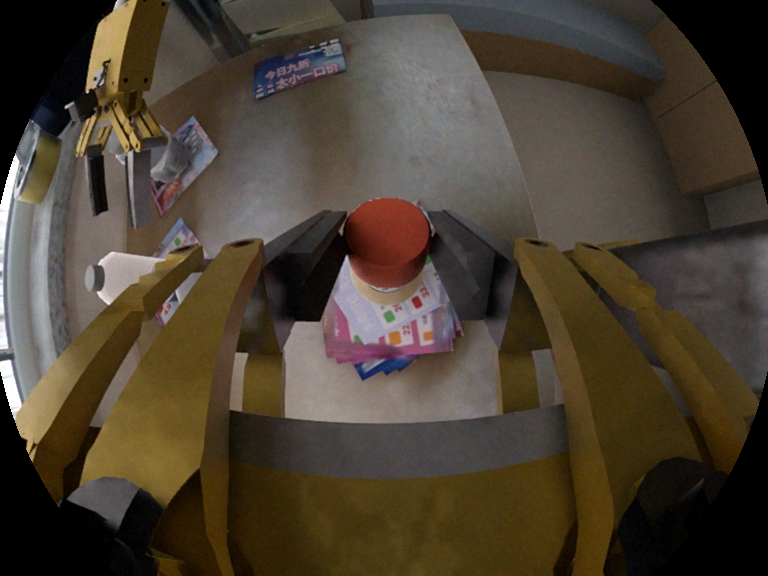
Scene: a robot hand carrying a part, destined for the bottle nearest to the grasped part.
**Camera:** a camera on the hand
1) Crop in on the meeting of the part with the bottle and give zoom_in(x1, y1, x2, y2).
zoom_in(320, 190, 460, 330)
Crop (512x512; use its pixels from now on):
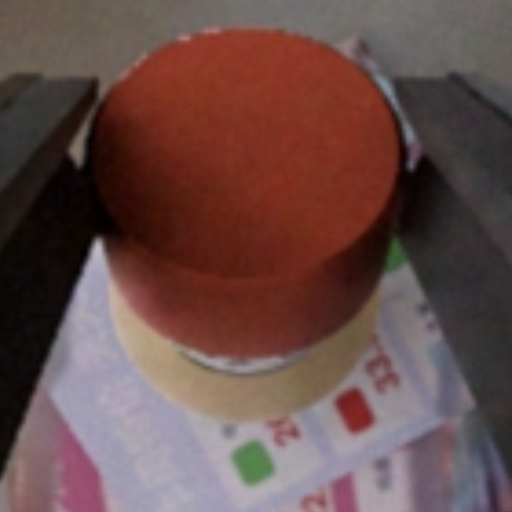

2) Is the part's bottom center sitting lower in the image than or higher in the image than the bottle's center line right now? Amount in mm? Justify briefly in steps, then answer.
Bottom at (246, 225), bottle at (245, 266)
Gap along the axis ≈ 32.4 mm
Pushed straight on, it lands at (246, 252)
Its miss has a component of 14.5 px toward the top of the picture
Scale that way ≈ 5.84 px/mm
Offset = 14.5 / 5.84 = 2.5 mm
Final answer: higher, 2.5 mm

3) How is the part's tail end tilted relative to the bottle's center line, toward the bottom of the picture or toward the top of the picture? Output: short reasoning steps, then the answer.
Bottom at (246, 225)
20 mm back along its center line: (244, 142)
If it were straight, that would be at (247, 202)
The difference has a component of 62.8 px toward the top of the picture
At about 8.21 px/mm, that's 62.8 / 8.21 = 7.6 mm
Its tail end leans asin(7.6 / 20) = 22° that way, so its bottom points toward the bottom of the picture
Final answer: up

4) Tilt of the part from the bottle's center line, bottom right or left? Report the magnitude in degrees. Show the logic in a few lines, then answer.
Bottom at (246, 225)
20 mm back along its center line: (244, 142)
If it were straight, that would be at (247, 202)
The difference has a component of 2.3 px left
At about 8.42 px/mm, that's 2.3 / 8.42 = 0.3 mm
Its tail end leans asin(0.3 / 20) = 1° that way, so its bottom points right
Final answer: right, 1°

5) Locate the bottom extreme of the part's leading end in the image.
(246, 360)

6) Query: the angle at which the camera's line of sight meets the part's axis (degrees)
30°

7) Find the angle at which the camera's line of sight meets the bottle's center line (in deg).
6°

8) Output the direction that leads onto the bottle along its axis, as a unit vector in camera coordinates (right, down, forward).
[0.01, 0.00, 1.00]

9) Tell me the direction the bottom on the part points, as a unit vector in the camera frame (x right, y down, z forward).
[0.02, 0.39, 0.92]

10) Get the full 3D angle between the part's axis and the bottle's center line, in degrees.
23°
